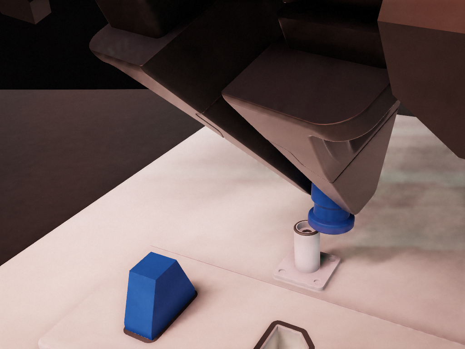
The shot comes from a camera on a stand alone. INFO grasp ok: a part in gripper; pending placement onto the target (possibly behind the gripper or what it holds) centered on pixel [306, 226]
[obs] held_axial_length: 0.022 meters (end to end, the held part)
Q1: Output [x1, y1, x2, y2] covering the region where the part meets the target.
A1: [290, 160, 410, 280]
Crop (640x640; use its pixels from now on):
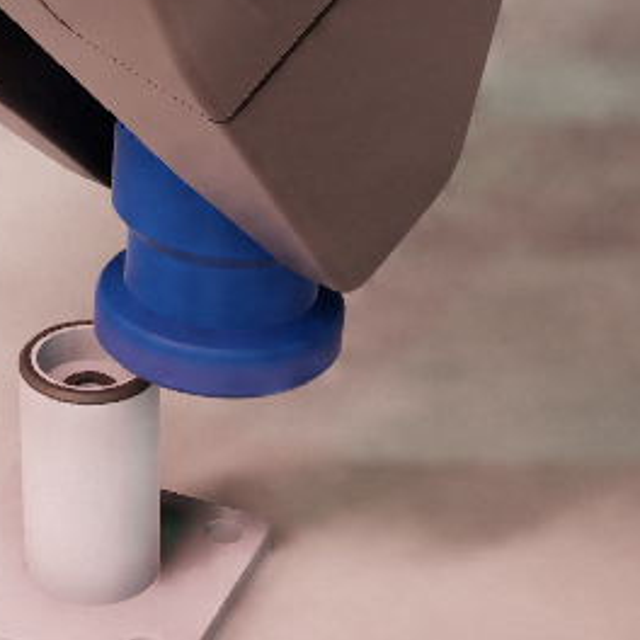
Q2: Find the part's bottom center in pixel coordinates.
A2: [215, 337]
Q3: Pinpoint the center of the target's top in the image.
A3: [89, 356]
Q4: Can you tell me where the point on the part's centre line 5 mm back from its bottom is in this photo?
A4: [222, 262]
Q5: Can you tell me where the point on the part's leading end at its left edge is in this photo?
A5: [92, 329]
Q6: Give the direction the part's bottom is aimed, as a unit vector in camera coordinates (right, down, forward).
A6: [0.01, 0.90, 0.43]
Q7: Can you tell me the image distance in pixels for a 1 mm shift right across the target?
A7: 17.0
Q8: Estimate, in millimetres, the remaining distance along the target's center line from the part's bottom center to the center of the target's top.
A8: 1.5 mm
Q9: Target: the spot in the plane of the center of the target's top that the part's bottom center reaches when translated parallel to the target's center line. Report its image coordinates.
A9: [215, 359]
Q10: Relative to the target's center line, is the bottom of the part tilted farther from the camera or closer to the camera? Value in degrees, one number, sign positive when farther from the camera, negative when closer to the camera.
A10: -3.1
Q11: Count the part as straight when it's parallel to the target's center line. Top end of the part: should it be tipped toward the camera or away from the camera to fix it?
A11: toward
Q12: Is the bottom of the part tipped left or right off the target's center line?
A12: Left
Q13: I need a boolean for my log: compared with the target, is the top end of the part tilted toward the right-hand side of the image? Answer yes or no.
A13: yes
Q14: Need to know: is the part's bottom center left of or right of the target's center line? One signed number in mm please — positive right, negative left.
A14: 7.4
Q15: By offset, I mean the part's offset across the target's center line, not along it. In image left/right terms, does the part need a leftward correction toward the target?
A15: Yes
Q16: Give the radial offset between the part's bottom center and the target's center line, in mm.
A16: 7.4
